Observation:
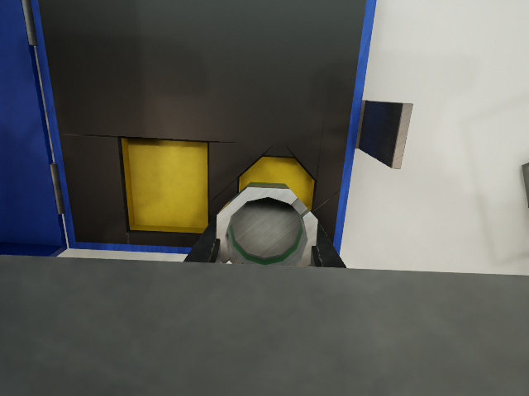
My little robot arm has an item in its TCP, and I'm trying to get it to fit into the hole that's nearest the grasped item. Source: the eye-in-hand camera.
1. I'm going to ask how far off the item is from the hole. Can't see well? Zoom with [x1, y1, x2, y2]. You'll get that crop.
[180, 100, 370, 290]
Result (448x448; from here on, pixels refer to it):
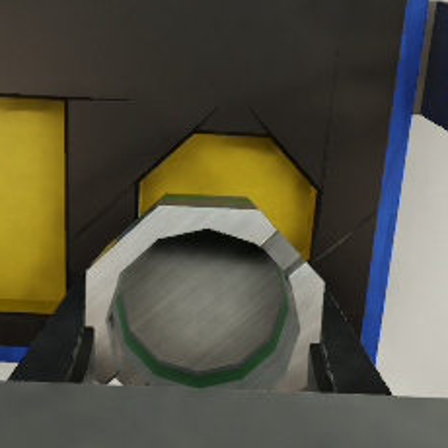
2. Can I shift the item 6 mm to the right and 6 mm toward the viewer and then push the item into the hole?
Not yet. Tilt the item's rear end 12 degrees away from the viewer, pivoting on its leading end. Then make that move, and guide it straight in.
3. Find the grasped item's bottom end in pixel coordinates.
[201, 290]
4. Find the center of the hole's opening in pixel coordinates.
[225, 223]
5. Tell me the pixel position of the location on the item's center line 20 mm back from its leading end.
[202, 311]
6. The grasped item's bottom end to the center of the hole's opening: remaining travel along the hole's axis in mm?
27 mm
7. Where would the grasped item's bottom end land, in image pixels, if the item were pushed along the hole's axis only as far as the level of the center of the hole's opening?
[201, 247]
